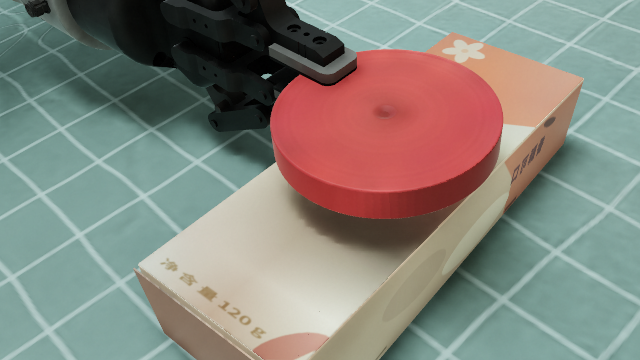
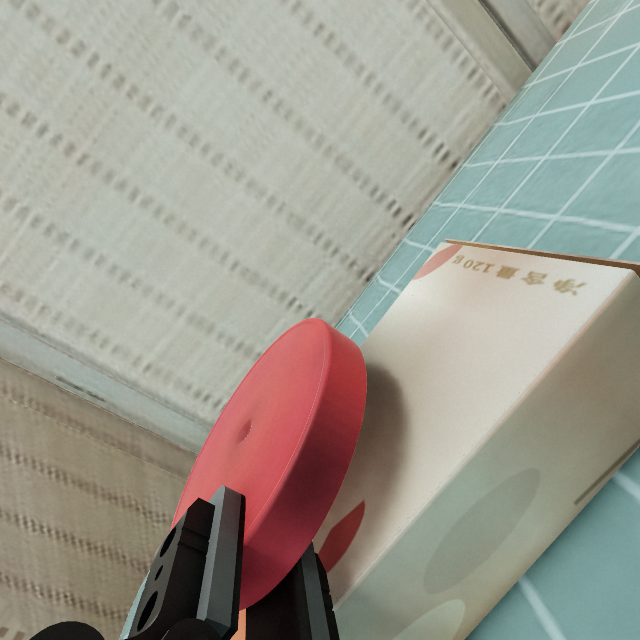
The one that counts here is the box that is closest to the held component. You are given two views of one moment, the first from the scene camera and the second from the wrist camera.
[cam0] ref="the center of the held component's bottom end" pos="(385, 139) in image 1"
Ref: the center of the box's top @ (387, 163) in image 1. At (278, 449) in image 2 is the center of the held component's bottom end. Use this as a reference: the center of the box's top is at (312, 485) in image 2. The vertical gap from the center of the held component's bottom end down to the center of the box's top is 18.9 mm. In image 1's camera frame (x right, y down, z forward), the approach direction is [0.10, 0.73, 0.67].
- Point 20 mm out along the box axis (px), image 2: (269, 462)
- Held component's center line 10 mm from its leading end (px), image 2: (255, 437)
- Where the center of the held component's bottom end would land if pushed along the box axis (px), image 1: (386, 171)
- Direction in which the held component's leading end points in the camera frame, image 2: [0.79, 0.54, 0.30]
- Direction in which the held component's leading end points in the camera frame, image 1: [0.07, 0.73, 0.68]
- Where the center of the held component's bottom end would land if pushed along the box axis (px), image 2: (318, 471)
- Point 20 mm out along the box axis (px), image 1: (386, 129)
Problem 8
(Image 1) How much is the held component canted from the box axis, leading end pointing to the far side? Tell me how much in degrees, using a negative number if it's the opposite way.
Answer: 0
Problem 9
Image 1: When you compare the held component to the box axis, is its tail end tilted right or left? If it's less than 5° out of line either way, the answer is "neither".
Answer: neither
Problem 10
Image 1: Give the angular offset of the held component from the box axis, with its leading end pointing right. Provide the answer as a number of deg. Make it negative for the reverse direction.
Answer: -1
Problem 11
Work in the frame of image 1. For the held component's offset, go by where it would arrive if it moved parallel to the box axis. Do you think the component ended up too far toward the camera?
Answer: Yes
